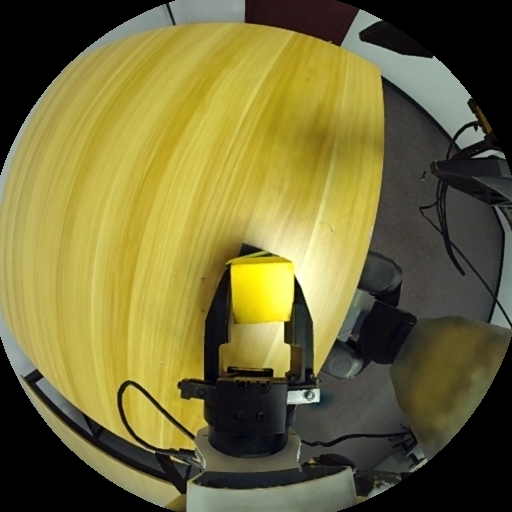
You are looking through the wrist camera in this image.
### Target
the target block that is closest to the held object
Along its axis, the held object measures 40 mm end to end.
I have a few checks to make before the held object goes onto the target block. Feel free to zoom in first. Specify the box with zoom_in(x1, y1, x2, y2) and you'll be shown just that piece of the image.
zoom_in(200, 230, 320, 350)
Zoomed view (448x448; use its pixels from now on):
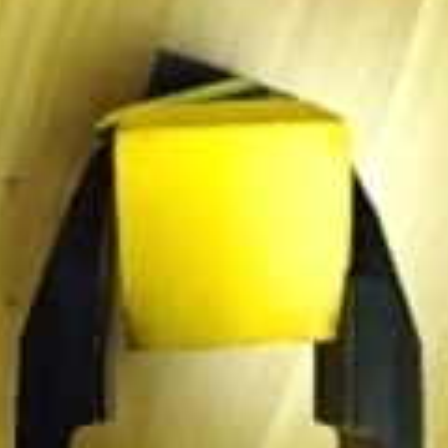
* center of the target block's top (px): [202, 192]
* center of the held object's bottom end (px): [221, 190]
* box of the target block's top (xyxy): [90, 81, 310, 297]
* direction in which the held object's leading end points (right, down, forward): [-0.04, -0.07, 1.00]
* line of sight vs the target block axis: 11.5°
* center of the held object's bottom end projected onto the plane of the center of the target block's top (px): [221, 190]
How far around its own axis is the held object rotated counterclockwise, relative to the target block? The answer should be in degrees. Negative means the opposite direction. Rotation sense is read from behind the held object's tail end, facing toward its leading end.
-13.0
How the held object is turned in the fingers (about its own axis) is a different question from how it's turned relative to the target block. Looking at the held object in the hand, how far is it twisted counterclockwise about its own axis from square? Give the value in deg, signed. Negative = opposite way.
6.1
